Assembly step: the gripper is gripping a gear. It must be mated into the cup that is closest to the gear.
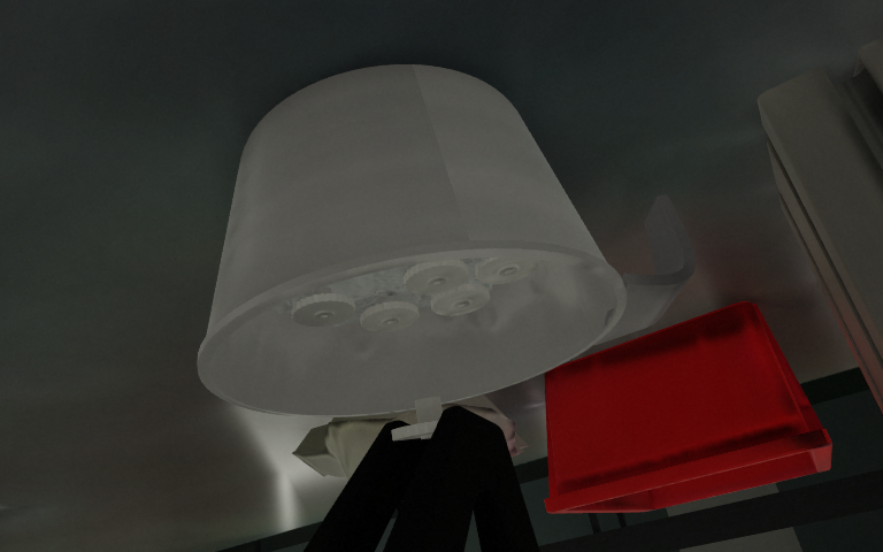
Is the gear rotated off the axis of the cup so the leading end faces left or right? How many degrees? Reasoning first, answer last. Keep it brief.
Leading end at [427, 399]
10 mm back along its center line: [435, 449]
If it were straight, that would be at [436, 448]
The difference has a component of 1.6 px left
At about 5.12 px/mm, that's 1.6 / 5.12 = 0.3 mm
Its rear end leans asin(0.3 / 10) = 2° that way, so its leading end points right
Answer: 2 deg right
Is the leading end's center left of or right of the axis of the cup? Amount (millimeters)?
0.2 mm left
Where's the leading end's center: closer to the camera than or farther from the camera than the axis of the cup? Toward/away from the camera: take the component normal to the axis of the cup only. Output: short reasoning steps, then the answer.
Leading end at [427, 399], cup at [420, 355]
Gap along the axis ≈ 12.7 mm
Pushed straight in, it lands at [417, 340]
Its miss has a component of 15.0 px closer to the camera
Scale that way ≈ 1.57 px/mm
Offset = 15.0 / 1.57 = 9.6 mm
Answer: closer
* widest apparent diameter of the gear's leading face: 26 px
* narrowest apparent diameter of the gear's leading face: 3 px
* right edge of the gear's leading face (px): [440, 397]
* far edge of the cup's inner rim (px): [429, 405]
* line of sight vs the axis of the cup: 71 deg
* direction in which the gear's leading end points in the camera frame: [-0.15, -0.95, 0.28]
